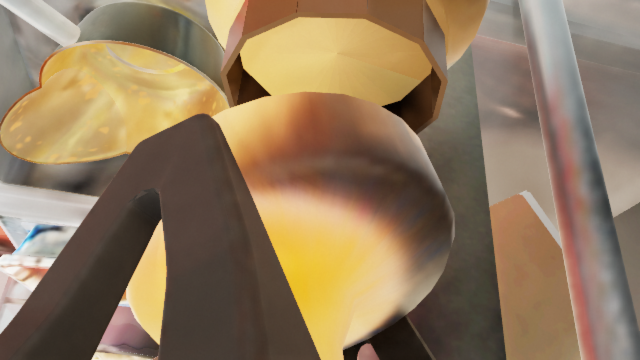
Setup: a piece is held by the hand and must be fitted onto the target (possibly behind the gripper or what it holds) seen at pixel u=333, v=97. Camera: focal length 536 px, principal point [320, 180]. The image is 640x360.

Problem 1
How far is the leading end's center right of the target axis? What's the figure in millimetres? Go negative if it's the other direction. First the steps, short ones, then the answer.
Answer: Leading end at [288, 216], target at [333, 97]
Gap along the axis ≈ 36.1 mm
Pushed straight on, it lands at [302, 80]
Its miss has a component of 32.1 px left
Scale that way ≈ 4.1 px/mm
Offset = 32.1 / 4.1 = 7.8 mm
Final answer: -7.8
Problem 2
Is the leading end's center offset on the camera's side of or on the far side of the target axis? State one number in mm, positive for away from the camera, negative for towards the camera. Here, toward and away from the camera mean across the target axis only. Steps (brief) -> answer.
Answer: Leading end at [288, 216], target at [333, 97]
Gap along the axis ≈ 36.1 mm
Pushed straight on, it lands at [302, 80]
Its miss has a component of 13.7 px towards the camera
Scale that way ≈ 2.65 px/mm
Offset = 13.7 / 2.65 = 5.2 mm
Final answer: -5.2
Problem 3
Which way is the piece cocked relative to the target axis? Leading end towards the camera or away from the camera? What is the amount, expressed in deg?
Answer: 15° away
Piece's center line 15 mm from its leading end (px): [303, 275]
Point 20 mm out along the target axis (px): [328, 165]
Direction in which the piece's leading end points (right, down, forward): [-0.23, -0.70, 0.68]
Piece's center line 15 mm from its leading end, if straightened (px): [281, 286]
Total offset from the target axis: 9.4 mm
